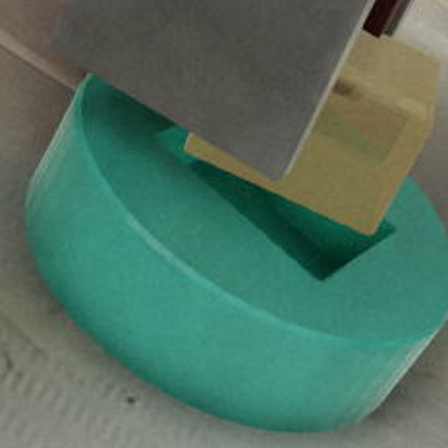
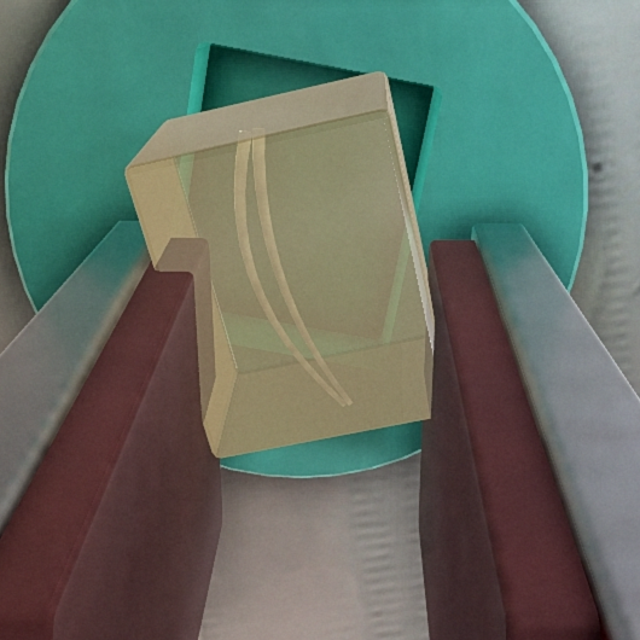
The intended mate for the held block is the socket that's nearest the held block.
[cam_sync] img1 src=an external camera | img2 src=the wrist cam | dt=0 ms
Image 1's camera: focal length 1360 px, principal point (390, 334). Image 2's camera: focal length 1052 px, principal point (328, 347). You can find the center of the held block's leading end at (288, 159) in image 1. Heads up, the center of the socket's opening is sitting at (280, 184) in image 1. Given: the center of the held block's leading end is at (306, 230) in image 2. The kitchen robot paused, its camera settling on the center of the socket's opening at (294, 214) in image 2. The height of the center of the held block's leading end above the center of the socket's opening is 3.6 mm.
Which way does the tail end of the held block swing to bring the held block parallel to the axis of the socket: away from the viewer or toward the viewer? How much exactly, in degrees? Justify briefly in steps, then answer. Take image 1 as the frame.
If it were straight, the held block would be seen about 61° from end-on
It's seen about 63° from end-on
Its tail end leans 63 - 61 = 2° away from the viewer, so its leading end points toward the viewer
Answer: 2° toward
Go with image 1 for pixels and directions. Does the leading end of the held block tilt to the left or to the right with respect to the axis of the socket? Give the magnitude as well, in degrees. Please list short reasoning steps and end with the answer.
Leading end at (288, 159)
10 mm back along its center line: (328, 80)
If it were straight, that would be at (336, 86)
The difference has a component of 9.9 px to the left
At about 10.09 px/mm, that's 9.9 / 10.09 = 1.0 mm
Its tail end leans asin(1.0 / 10) = 6° that way, so its leading end points to the right
Answer: 6° right
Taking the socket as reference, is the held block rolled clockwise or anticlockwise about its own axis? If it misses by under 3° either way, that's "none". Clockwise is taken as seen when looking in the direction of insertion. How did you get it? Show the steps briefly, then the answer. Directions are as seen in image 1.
Across its leading end, its midline runs from (197, 117) to (378, 201)
Matched to the socket, that would run from (212, 104) to (367, 216)
So it's rolled about 23° anticlockwise
Answer: anticlockwise
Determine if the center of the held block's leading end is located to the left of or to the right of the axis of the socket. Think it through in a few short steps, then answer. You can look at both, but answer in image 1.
Leading end at (288, 159), socket at (280, 184)
Gap along the axis ≈ 3.6 mm
Pushed straight in, it lands at (272, 185)
Its miss has a component of 6.3 px to the left
Scale that way ≈ 9.55 px/mm
Offset = 6.3 / 9.55 = 0.7 mm
Answer: left
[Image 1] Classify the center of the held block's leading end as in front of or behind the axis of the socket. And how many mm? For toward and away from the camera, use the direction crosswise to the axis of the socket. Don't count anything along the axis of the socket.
1.0 mm in front
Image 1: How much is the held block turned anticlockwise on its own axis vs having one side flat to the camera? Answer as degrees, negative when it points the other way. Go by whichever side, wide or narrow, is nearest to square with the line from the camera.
4
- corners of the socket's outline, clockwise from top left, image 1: (151, 135), (245, 98), (397, 229), (319, 282)
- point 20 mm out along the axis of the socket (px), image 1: (376, 36)
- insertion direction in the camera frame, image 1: [-0.52, 0.67, 0.53]
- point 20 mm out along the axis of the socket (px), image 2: (278, 277)
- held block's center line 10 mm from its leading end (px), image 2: (298, 276)
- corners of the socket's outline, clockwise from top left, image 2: (197, 40), (444, 88), (383, 371), (156, 330)
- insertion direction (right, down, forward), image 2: [0.02, -0.31, 0.95]
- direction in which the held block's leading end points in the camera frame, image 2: [0.03, -0.40, 0.91]
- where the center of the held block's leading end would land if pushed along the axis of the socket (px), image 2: (308, 221)
